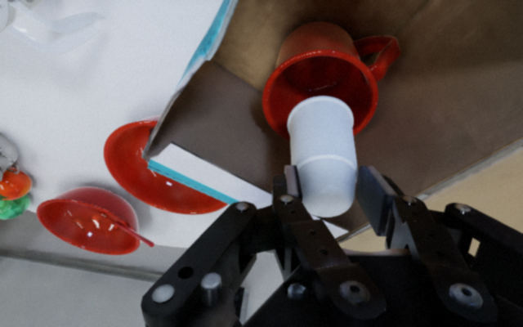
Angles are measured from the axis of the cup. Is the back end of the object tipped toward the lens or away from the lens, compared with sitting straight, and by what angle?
Away from the lens, 2°

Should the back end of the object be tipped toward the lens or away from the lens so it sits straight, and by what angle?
Toward the lens, 2°

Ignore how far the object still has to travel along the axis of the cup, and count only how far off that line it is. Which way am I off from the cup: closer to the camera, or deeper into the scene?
Closer to the camera.

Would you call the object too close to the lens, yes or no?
Yes

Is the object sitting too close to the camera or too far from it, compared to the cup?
Too close
